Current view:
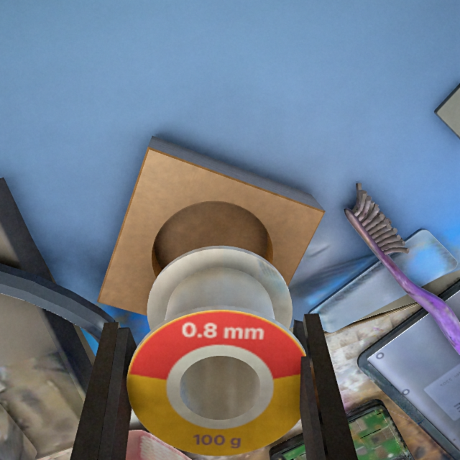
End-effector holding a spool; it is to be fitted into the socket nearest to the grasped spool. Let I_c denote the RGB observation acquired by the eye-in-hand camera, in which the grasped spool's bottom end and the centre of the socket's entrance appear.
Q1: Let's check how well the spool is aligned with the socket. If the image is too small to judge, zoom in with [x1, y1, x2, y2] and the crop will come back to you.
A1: [50, 160, 330, 440]
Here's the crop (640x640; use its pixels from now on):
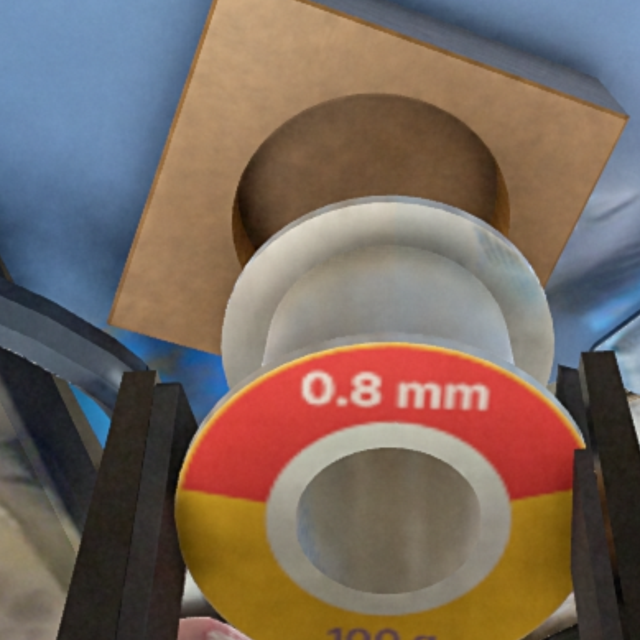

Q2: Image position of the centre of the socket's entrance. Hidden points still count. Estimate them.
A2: (372, 224)

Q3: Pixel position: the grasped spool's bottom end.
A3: (388, 344)

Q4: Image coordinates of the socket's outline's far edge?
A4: (387, 342)

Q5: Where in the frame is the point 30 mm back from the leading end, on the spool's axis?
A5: (388, 477)

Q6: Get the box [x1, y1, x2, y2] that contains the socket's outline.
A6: [232, 93, 510, 342]

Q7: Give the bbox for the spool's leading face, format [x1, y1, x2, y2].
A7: [224, 195, 552, 475]

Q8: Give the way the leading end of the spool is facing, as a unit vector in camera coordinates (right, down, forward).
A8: [-0.02, -0.38, 0.92]

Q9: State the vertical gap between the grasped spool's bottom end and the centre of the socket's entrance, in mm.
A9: 34.0 mm

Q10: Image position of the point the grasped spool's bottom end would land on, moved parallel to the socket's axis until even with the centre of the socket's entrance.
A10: (375, 241)

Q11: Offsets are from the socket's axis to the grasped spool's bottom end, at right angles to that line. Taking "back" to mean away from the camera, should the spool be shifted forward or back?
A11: forward

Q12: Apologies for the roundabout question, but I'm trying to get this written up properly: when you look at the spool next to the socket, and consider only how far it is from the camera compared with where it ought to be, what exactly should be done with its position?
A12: Move it closer to the camera

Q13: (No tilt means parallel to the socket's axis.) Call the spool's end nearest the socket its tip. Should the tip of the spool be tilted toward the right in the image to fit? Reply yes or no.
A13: no

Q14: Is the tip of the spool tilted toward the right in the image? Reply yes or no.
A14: yes

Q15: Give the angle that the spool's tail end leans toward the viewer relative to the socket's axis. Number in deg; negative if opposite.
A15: 0

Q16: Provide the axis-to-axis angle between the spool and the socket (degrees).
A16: 4°
